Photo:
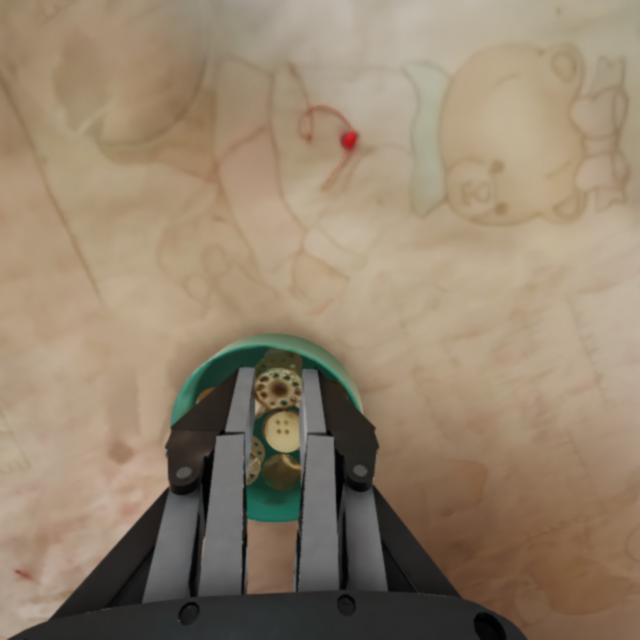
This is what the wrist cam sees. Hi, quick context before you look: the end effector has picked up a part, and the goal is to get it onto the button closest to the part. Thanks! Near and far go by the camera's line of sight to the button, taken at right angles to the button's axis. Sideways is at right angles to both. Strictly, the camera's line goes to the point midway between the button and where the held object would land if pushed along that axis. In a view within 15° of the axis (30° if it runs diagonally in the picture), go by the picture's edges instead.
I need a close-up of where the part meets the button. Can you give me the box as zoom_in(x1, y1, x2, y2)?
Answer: zoom_in(230, 330, 330, 430)
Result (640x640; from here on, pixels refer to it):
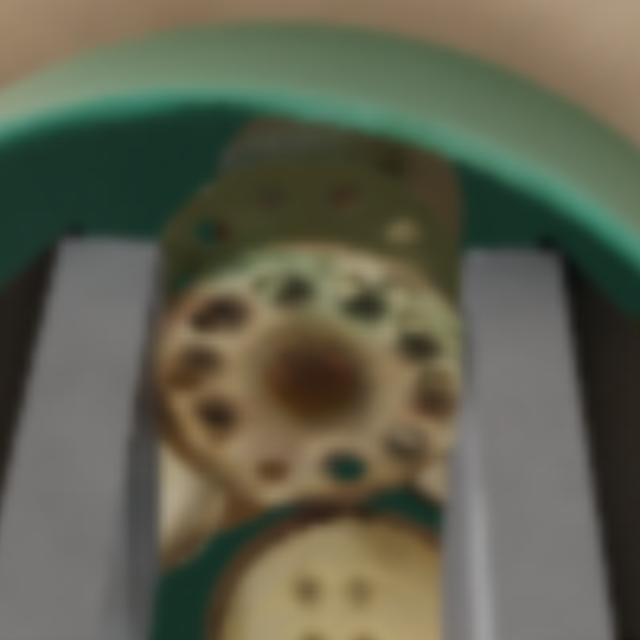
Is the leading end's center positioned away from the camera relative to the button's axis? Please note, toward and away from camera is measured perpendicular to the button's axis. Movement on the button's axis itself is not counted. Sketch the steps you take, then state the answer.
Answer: Leading end at (308, 284), button at (334, 217)
Gap along the axis ≈ 7.9 mm
Pushed straight on, it lands at (327, 241)
Its miss has a component of 25.1 px away from the camera
Scale that way ≈ 13.3 px/mm
Offset = 25.1 / 13.3 = 1.9 mm
Answer: Yes
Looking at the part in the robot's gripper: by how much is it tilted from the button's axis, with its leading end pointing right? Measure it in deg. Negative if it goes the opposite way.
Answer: -13
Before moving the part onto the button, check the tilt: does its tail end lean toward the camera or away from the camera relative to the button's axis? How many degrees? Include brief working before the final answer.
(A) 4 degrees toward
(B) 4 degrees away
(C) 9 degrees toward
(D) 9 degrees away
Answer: Leading end at (308, 284)
10 mm back along its center line: (304, 376)
If it were straight, that would be at (281, 344)
The difference has a component of 22.8 px away from the camera
At about 14.67 px/mm, that's 22.8 / 14.67 = 1.6 mm
Its tail end leans asin(1.6 / 10) = 9° that way, so its leading end points toward the camera
Answer: D
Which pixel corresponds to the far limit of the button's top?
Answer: (285, 325)
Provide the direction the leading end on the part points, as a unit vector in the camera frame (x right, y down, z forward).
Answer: [-0.08, -0.44, 0.89]
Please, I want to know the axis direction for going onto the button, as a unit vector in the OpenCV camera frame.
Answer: [0.05, -0.23, 0.97]
